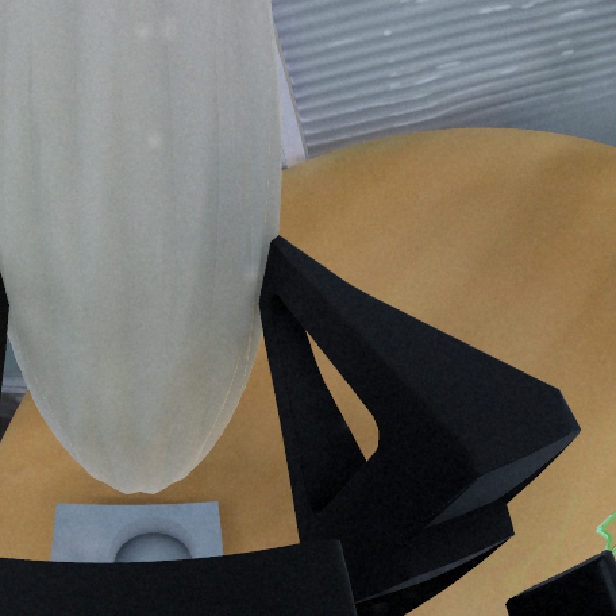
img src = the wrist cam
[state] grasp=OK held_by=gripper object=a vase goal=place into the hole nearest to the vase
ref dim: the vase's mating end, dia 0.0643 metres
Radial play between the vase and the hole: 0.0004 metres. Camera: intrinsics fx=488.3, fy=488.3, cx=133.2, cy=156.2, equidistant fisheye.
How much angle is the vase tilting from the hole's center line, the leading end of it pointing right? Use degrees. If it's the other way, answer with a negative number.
-1
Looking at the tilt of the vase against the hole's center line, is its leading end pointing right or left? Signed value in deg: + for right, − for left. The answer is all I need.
-1
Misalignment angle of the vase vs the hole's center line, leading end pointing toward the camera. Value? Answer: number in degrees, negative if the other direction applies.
-10
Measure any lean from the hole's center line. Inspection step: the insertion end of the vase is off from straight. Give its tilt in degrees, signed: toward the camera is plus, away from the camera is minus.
-10°
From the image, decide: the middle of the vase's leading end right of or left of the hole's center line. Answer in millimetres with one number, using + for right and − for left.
-4
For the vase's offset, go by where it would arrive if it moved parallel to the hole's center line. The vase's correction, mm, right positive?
4 mm
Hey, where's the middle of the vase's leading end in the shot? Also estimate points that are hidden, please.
(140, 447)
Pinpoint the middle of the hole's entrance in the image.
(152, 553)
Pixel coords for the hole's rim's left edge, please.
(109, 554)
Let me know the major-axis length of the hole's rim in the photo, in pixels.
87 px
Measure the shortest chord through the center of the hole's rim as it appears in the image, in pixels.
74 px
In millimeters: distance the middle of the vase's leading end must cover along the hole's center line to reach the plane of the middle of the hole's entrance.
Unclear from this far: about 151 to 193 mm. A closer look would help.
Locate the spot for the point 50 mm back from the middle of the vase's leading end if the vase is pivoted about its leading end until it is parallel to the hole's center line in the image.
(136, 387)
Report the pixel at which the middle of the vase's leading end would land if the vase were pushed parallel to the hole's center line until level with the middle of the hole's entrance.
(147, 553)
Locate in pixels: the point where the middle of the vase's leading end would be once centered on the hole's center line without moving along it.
(149, 446)
